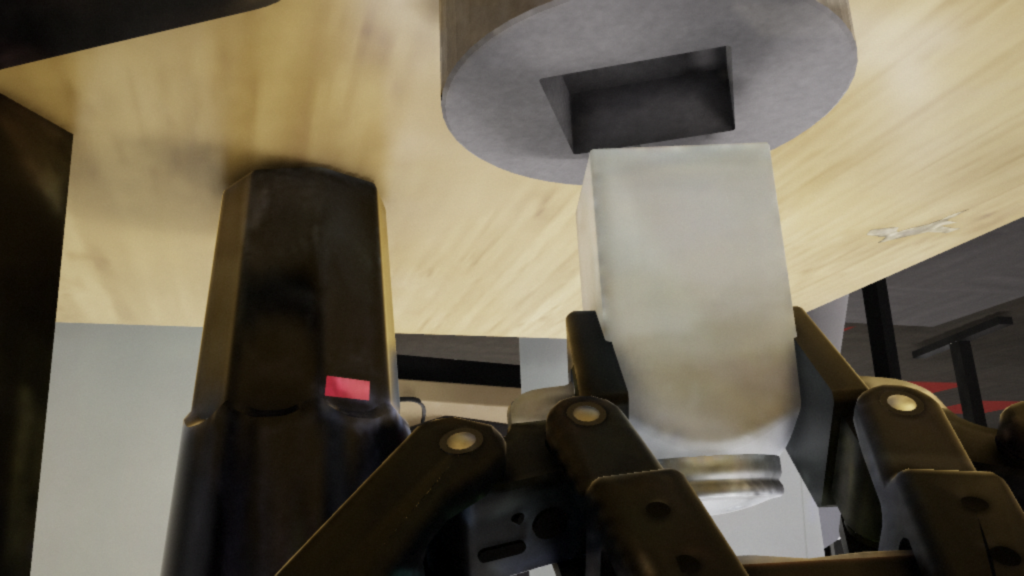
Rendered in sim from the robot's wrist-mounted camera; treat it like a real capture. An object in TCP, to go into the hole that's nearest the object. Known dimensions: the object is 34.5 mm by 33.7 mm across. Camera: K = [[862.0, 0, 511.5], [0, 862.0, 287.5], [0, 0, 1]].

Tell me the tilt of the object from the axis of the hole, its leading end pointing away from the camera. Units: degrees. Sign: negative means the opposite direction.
-1
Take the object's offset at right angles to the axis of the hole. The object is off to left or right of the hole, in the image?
Right
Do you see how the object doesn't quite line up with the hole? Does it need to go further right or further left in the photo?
It needs to go further left.
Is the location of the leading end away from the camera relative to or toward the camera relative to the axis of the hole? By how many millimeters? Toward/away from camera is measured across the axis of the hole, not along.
away, 9 mm
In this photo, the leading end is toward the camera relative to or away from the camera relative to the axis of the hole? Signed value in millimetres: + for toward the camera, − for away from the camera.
-9
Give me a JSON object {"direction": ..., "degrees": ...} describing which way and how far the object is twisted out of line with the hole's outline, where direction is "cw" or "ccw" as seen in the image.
{"direction": "cw", "degrees": 16}
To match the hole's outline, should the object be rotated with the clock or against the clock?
against
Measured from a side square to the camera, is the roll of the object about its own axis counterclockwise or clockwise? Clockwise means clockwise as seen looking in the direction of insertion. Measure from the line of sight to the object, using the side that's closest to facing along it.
clockwise
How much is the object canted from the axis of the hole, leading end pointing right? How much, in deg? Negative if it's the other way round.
0
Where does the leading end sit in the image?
(663, 179)
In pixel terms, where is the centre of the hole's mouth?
(643, 106)
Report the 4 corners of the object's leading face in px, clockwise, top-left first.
(589, 147), (770, 140), (725, 205), (574, 211)
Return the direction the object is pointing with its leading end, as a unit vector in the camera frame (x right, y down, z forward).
[-0.05, -0.96, 0.27]
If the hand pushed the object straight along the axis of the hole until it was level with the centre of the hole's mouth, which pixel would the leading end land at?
(658, 124)
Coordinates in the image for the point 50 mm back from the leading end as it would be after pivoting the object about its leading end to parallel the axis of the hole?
(688, 418)
